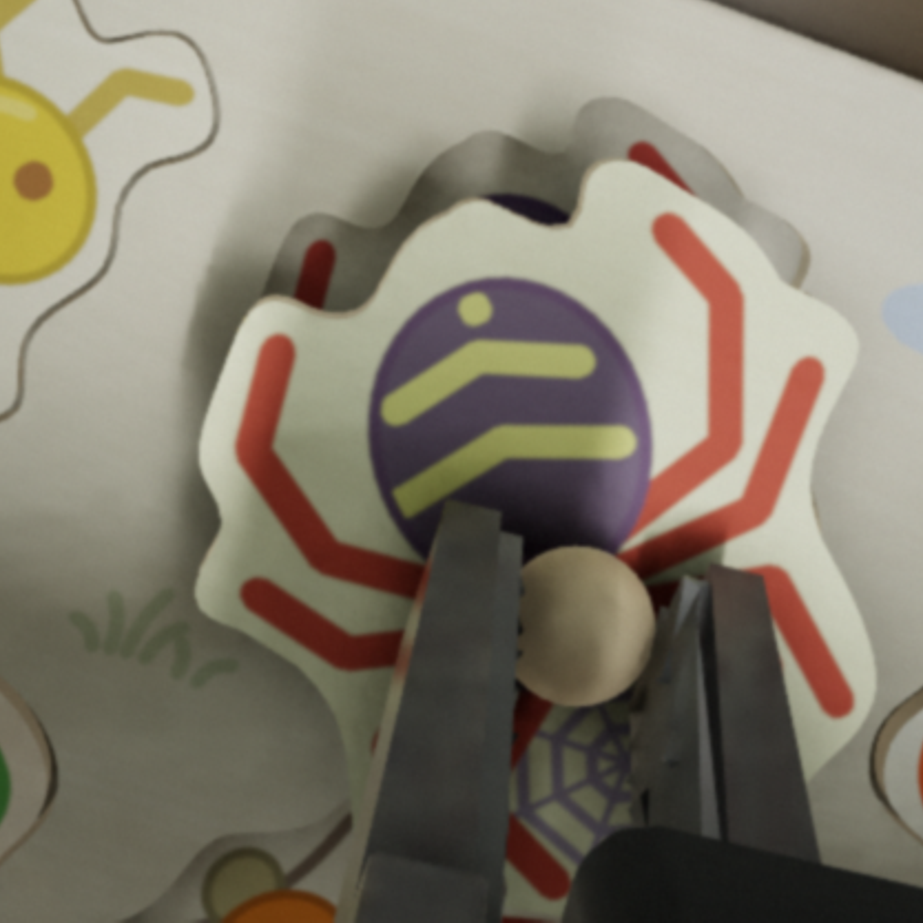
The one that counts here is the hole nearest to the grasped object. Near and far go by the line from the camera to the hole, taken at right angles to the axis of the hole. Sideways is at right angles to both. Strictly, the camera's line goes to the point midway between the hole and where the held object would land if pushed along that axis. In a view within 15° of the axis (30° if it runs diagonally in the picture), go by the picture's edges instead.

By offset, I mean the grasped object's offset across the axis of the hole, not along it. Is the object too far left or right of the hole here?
left

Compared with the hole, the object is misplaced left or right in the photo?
Left

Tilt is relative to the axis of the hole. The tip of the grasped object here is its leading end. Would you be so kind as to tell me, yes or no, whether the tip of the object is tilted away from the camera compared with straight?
Yes

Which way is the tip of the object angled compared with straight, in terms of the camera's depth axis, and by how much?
Away from the camera, 3.1°
